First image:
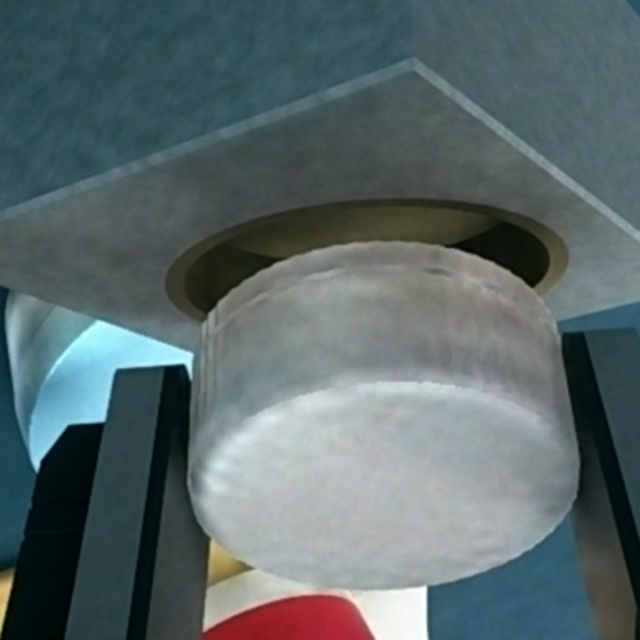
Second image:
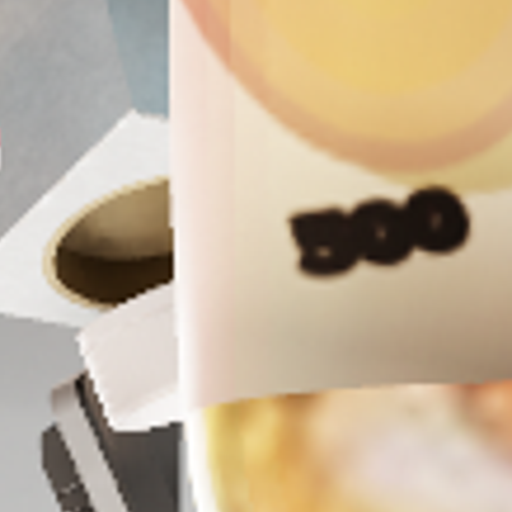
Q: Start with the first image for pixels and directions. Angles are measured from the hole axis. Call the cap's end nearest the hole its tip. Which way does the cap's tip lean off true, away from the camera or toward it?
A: Away
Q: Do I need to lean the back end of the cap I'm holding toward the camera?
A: No.
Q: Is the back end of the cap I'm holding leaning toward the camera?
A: Yes.
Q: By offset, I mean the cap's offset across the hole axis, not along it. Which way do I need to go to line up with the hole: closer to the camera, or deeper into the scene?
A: Deeper into the scene.
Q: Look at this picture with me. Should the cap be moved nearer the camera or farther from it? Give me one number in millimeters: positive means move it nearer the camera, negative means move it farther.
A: -2.3 mm
